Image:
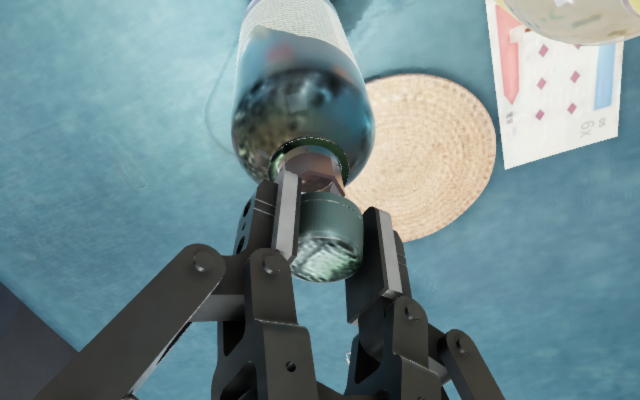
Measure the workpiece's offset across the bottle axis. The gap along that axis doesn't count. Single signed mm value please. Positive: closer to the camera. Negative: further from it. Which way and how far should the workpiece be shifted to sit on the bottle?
3.7
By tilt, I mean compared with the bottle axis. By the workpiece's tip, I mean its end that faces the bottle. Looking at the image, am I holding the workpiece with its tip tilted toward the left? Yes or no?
No
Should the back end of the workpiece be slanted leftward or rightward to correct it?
It should be slanted rightward.
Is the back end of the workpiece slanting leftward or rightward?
It slants leftward.
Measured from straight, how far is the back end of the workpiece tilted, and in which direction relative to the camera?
12°, away from the camera
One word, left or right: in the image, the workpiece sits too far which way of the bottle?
right
